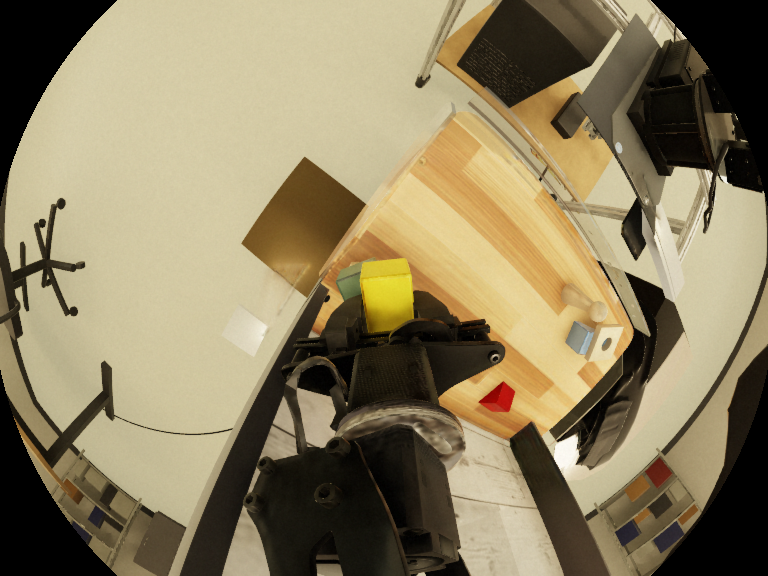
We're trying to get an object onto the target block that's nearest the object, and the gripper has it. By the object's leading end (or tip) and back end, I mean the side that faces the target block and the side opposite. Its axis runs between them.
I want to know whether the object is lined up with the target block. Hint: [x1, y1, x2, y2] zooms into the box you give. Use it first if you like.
[320, 220, 470, 370]
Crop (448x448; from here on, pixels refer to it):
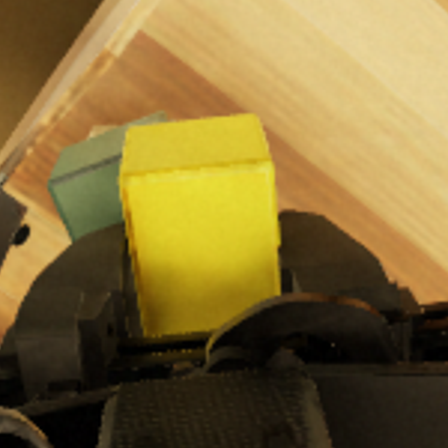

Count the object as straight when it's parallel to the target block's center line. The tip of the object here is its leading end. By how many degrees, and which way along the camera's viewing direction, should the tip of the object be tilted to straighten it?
4° away from the camera

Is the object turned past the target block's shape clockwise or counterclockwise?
clockwise

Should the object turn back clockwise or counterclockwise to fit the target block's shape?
counterclockwise

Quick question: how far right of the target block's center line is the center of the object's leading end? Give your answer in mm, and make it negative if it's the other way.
18

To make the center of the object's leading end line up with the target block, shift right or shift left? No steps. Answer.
left

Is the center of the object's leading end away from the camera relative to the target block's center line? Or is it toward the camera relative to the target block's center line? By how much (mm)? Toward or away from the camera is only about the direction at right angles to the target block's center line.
away, 5 mm

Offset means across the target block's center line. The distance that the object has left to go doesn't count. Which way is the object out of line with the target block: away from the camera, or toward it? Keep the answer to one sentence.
It is out of line away from the camera.

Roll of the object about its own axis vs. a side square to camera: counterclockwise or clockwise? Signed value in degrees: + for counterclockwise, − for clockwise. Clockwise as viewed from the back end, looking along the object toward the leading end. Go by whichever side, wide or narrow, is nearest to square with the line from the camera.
3

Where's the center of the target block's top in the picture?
(127, 220)

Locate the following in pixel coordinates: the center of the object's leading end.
(207, 246)

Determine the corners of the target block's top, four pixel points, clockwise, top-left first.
(42, 182), (165, 138), (210, 256), (92, 296)

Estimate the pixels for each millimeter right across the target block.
4.4

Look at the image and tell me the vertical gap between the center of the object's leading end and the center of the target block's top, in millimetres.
3 mm

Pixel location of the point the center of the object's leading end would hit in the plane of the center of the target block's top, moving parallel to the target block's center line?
(207, 241)

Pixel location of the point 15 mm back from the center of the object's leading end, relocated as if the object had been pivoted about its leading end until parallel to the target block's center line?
(211, 274)

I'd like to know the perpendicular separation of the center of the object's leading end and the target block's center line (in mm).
19 mm

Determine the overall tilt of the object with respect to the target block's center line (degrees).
4 degrees
